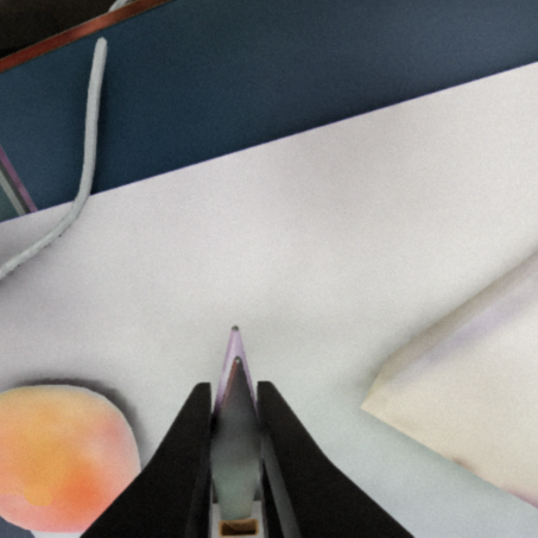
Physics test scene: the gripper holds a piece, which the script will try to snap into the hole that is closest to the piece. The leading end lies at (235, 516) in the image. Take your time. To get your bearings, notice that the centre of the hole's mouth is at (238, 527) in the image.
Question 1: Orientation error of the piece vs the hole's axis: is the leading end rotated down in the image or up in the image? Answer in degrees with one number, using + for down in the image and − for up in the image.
-1
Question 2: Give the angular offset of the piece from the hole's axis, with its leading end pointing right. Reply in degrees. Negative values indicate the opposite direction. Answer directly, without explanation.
-15
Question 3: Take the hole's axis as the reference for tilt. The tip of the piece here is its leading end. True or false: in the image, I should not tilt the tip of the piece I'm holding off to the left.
True
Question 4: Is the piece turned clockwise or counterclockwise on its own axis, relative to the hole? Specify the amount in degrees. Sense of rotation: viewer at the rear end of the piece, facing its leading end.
Counterclockwise, 4 degrees
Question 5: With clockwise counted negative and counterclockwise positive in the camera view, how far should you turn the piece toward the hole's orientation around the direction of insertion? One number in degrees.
-4°
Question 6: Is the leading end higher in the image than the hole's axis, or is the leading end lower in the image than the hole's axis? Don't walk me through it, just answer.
Higher
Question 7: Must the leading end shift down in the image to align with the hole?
Yes
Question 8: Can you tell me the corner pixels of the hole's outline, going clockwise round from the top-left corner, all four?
(221, 521), (255, 519), (256, 534), (221, 536)
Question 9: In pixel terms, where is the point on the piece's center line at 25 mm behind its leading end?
(235, 500)
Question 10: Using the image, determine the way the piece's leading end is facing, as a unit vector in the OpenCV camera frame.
[0.00, 0.66, 0.75]
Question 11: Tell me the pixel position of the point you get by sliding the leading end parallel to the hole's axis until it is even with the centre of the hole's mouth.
(238, 518)
